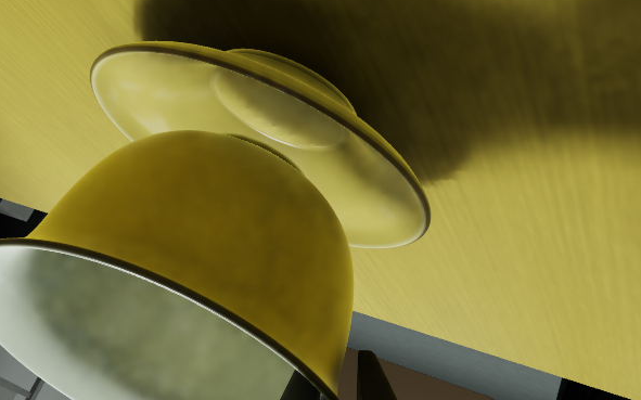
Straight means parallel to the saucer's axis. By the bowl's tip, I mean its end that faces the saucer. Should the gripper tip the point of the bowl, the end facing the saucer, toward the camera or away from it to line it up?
Toward the camera

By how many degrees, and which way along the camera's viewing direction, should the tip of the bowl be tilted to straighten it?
15° toward the camera

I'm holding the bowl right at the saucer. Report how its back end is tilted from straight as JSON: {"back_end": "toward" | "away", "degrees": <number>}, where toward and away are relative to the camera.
{"back_end": "toward", "degrees": 15}

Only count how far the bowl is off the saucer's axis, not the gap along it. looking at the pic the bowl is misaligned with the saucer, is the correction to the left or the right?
to the left

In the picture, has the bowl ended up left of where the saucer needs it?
No

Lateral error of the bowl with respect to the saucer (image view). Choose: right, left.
Right

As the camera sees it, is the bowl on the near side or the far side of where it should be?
the near side
